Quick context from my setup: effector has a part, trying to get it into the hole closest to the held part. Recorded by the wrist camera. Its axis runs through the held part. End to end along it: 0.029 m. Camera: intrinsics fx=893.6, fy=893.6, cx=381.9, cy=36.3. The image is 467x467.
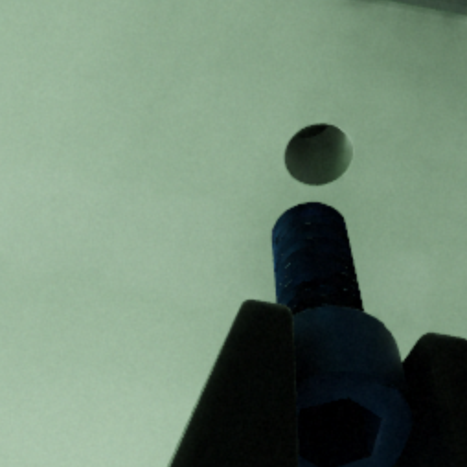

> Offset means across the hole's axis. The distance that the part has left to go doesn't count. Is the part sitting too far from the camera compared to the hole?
No

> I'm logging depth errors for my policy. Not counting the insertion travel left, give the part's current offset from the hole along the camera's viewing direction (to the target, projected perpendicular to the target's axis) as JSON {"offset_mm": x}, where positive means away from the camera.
{"offset_mm": -4.0}

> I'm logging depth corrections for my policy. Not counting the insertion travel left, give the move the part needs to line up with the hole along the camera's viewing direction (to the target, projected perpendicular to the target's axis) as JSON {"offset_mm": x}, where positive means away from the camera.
{"offset_mm": 4.0}

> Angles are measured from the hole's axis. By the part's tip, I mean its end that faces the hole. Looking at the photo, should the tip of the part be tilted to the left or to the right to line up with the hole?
To the left.

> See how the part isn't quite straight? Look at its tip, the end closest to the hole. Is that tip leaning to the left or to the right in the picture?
Right

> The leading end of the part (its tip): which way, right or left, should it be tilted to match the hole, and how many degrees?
Left, 4°

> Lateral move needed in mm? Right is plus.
3.7 mm

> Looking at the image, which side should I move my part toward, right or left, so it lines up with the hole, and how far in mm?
Right, 3.7 mm

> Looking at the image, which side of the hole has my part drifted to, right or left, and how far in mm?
Left, 3.7 mm
